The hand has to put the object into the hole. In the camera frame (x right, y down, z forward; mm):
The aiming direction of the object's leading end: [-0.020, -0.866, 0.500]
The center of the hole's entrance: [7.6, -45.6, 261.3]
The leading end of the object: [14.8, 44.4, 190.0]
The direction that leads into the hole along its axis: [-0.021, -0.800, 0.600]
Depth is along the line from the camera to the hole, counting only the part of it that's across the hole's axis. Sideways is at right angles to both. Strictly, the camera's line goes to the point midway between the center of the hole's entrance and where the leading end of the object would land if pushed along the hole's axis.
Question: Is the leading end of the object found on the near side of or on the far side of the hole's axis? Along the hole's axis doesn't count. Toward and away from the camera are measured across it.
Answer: near side

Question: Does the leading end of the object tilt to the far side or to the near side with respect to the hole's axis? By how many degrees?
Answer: near side, 7°

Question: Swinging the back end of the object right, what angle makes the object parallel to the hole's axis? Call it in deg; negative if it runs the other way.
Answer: +1

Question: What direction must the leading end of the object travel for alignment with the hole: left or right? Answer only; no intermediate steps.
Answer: left
